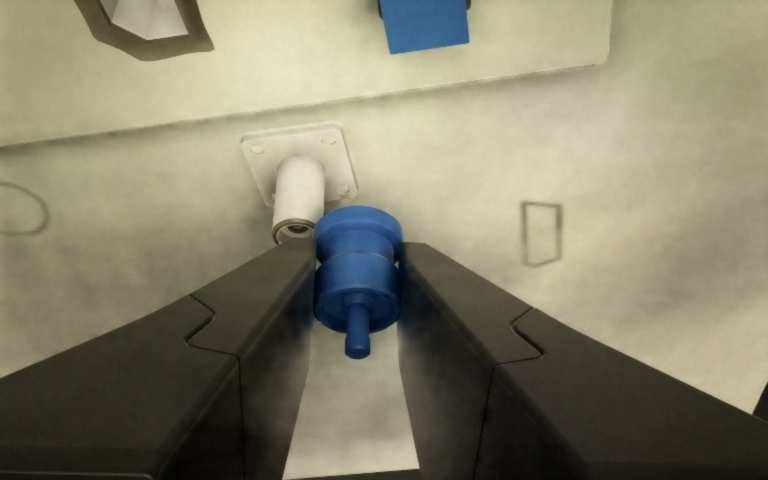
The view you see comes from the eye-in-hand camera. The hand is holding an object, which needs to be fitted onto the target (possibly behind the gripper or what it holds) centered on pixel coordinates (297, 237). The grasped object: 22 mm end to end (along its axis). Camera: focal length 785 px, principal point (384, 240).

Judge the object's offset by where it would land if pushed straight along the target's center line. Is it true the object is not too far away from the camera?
Yes
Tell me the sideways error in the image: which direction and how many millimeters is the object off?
Right, 10 mm
